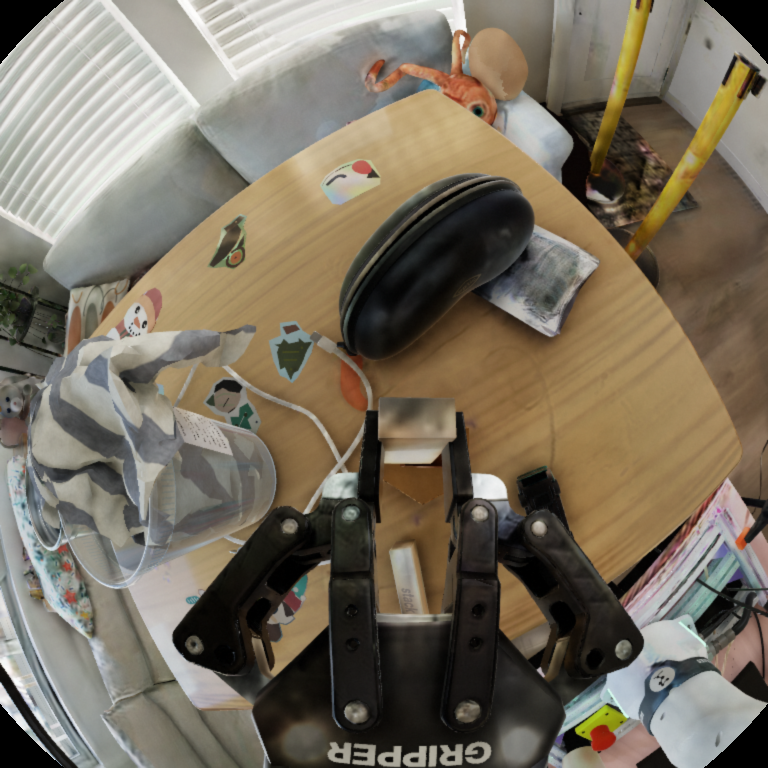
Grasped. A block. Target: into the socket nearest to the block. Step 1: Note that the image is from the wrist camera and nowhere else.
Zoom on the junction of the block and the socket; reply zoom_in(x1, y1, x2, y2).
zoom_in(310, 350, 520, 560)
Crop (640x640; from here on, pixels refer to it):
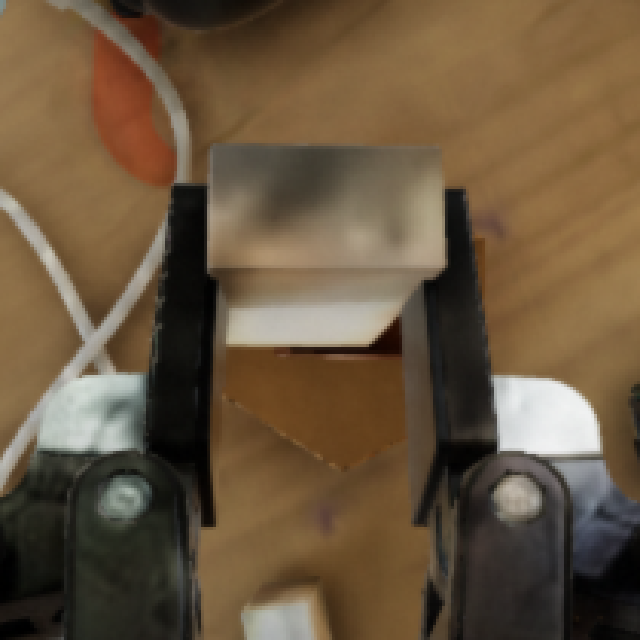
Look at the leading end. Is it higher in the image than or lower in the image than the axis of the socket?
Higher
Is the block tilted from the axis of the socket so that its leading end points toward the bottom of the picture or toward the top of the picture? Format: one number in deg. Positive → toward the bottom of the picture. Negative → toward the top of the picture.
9
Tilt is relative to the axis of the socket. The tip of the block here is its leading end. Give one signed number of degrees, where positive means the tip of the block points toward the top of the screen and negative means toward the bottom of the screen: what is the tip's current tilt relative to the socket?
-9
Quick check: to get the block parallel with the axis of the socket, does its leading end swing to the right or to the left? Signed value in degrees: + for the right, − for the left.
12
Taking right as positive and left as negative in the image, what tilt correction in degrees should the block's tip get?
12°
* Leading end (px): [297, 307]
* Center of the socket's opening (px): [346, 316]
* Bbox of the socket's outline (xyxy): [273, 273, 420, 360]
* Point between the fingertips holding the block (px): [316, 233]
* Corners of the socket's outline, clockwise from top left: [276, 273], [420, 275], [418, 360], [273, 356]
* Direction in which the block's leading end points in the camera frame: [0.02, 0.34, 0.94]
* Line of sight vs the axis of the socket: 6°
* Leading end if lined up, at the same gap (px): [336, 318]
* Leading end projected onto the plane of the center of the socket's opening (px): [310, 306]
